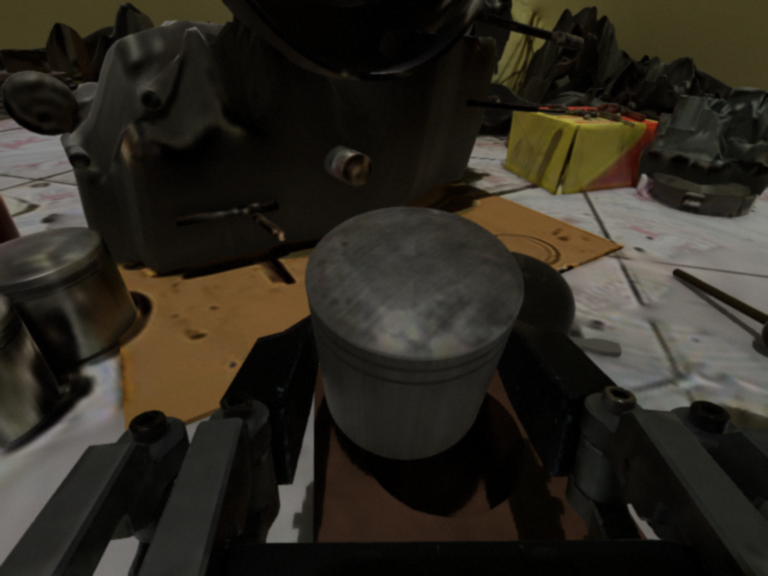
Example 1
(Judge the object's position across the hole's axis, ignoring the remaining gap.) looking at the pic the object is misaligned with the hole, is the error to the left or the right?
to the left
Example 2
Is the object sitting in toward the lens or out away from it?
out
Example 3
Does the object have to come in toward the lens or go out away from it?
in
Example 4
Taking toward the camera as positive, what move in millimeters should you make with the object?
9.6 mm
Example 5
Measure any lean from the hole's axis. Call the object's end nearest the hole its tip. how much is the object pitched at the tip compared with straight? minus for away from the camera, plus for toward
-14°
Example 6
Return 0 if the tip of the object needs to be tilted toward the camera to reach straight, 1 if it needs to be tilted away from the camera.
0
